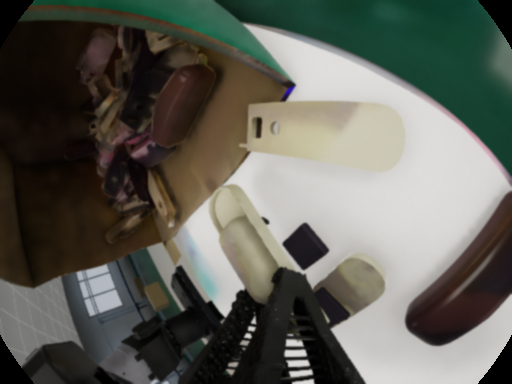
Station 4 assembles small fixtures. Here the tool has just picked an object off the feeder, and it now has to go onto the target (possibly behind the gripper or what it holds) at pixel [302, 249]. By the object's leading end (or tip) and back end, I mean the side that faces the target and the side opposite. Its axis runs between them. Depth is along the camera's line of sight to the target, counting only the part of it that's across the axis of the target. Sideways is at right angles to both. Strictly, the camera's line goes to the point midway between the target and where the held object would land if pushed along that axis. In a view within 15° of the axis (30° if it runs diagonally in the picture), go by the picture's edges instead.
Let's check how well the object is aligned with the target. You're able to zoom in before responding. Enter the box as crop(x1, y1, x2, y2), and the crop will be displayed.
crop(160, 160, 370, 370)
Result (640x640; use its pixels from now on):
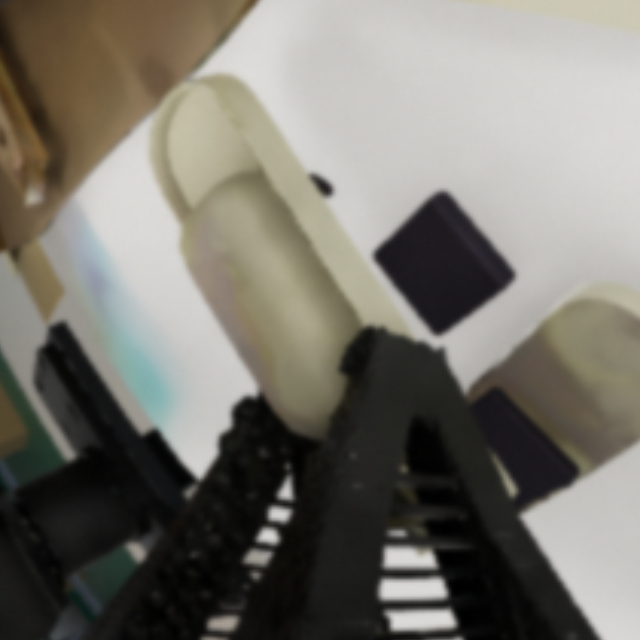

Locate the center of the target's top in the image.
(433, 271)

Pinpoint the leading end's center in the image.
(330, 320)

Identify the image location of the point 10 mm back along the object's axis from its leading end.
(294, 344)

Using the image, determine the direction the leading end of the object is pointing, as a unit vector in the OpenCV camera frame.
[0.68, -0.19, 0.71]

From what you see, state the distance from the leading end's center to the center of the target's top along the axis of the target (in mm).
33.3 mm

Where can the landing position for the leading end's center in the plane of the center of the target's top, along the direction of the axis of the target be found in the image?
(423, 256)

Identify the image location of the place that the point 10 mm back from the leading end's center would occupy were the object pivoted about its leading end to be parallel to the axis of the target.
(294, 344)

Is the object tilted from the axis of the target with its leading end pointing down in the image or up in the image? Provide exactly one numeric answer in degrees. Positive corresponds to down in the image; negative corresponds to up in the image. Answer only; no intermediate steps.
-0.5

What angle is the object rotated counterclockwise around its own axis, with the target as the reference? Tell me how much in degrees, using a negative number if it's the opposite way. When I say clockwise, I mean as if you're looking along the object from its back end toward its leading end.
-7.3

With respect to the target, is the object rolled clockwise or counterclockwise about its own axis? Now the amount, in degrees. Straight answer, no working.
Clockwise, 7.3°

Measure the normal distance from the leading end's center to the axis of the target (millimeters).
4.2 mm
